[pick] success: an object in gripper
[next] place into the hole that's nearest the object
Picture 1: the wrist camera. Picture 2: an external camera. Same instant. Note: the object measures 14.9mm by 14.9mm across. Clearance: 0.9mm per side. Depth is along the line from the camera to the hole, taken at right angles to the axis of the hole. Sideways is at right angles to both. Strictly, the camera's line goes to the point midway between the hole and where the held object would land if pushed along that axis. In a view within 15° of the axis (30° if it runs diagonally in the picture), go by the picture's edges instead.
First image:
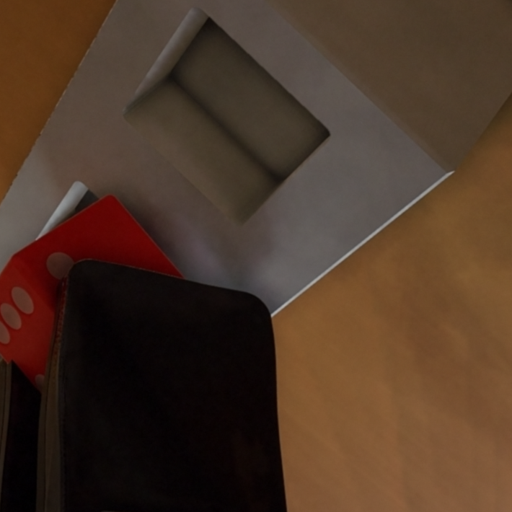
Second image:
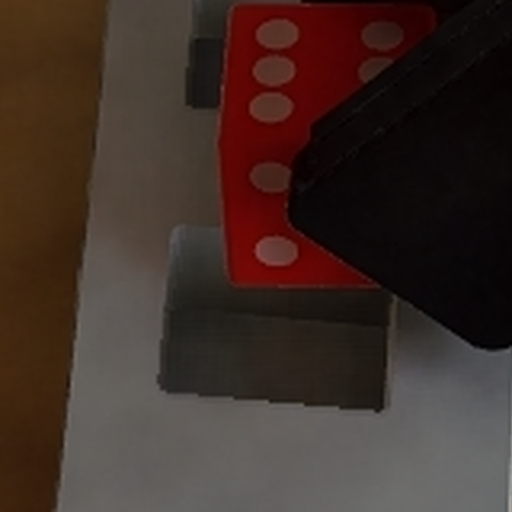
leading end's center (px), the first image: [130, 275]
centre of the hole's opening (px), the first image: [103, 264]
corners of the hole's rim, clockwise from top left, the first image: [77, 178], [186, 282], [126, 341], [29, 248]
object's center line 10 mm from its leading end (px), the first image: [67, 320]
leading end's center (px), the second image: [335, 217]
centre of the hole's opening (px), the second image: [280, 317]
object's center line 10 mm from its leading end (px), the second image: [329, 119]
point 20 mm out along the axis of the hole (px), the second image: [303, 123]
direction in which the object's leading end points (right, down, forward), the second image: [-0.01, 0.71, 0.70]
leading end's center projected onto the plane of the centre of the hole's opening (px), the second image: [331, 252]
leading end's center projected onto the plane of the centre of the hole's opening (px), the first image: [148, 256]
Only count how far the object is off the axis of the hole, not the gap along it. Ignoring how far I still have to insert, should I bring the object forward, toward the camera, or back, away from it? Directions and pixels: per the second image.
I should bring it forward.
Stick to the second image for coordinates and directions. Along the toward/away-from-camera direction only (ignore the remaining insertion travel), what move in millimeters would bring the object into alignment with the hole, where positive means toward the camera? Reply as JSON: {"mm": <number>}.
{"mm": 7}
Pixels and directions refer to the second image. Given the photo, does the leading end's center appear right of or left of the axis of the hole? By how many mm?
right, 3 mm
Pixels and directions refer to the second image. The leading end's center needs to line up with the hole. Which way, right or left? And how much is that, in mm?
left, 3 mm
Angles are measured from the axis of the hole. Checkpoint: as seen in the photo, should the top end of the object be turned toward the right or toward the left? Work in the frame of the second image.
right
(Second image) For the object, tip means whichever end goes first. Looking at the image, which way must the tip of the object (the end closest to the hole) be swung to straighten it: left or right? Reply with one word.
left
